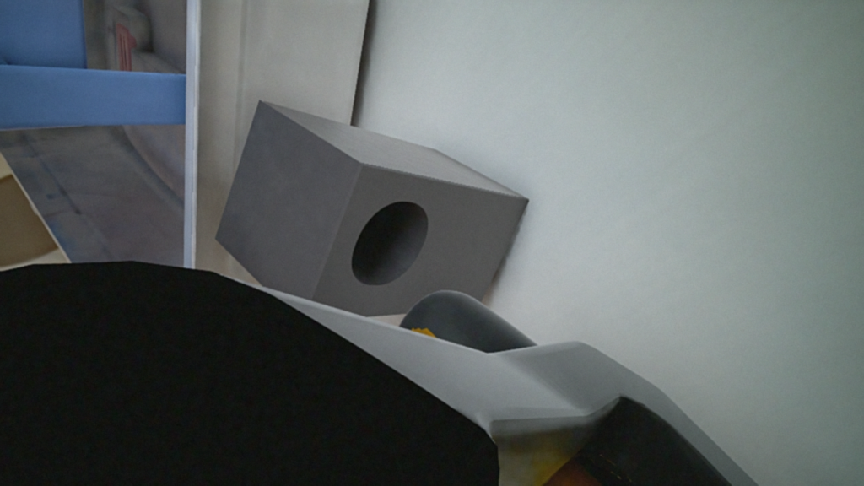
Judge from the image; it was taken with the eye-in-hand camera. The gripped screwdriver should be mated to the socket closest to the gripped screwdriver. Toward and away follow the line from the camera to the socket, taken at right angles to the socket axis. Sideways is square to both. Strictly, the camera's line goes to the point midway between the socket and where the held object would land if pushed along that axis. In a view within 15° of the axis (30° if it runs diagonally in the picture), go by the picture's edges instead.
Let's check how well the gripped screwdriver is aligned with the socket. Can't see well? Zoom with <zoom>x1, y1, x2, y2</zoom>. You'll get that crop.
<zoom>130, 60, 530, 460</zoom>
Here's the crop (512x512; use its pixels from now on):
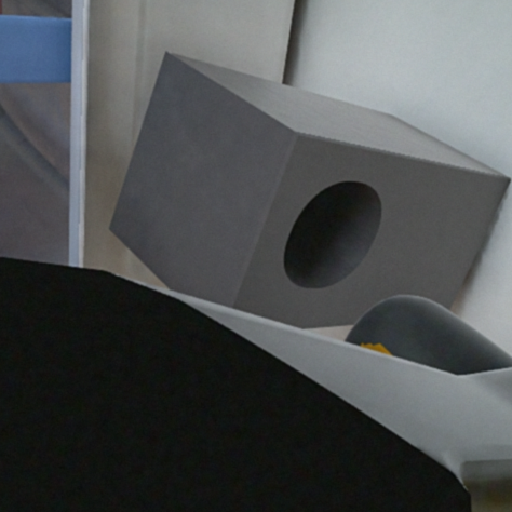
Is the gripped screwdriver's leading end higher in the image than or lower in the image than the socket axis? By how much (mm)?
7.1 mm lower
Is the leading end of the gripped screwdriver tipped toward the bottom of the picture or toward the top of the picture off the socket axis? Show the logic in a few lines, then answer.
Leading end at (368, 327)
10 mm back along its center line: (426, 381)
If it were straight, that would be at (427, 374)
The difference has a component of 6.5 px toward the bottom of the picture
At about 8.78 px/mm, that's 6.5 / 8.78 = 0.7 mm
Its tail end leans asin(0.7 / 10) = 4° that way, so its leading end points toward the top of the picture
Final answer: Up
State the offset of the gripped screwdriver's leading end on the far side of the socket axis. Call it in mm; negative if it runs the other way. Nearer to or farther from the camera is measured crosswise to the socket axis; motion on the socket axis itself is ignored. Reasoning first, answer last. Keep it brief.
Leading end at (368, 327), socket at (335, 236)
Gap along the axis ≈ 21.0 mm
Pushed straight in, it lands at (267, 246)
Its miss has a component of 47.6 px nearer to the camera
Scale that way ≈ 4.42 px/mm
Offset = 47.6 / 4.42 = 10.8 mm
Final answer: -10.8
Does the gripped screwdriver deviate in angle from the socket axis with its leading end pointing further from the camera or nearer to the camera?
Nearer
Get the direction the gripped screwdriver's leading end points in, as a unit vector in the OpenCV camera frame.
[-0.68, -0.56, 0.47]
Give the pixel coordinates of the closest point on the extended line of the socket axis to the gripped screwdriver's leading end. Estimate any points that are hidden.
(434, 308)
